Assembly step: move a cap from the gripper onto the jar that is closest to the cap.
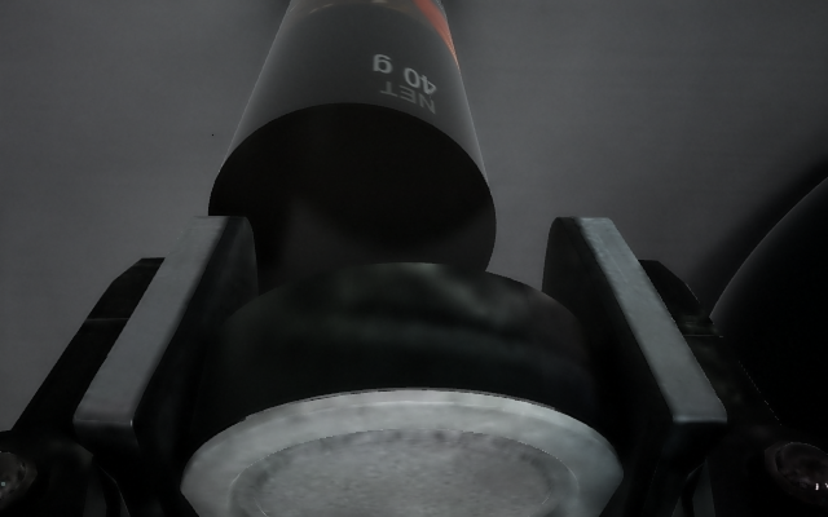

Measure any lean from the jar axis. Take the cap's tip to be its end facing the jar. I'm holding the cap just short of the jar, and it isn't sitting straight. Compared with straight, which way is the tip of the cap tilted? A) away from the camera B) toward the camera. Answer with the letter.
B
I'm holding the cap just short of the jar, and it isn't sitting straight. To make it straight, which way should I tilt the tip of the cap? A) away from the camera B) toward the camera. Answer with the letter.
A
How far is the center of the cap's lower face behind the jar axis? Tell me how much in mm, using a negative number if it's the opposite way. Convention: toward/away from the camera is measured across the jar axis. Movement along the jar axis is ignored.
-0.6
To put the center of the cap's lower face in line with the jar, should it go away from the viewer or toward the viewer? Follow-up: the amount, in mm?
0.6 mm away
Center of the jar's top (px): (354, 237)
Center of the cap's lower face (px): (401, 386)
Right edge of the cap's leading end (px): (588, 386)
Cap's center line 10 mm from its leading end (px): (403, 477)
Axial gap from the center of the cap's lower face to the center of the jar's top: 28.4 mm
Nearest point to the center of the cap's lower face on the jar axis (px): (343, 389)
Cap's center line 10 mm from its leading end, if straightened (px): (403, 466)
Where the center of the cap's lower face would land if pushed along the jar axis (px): (397, 235)
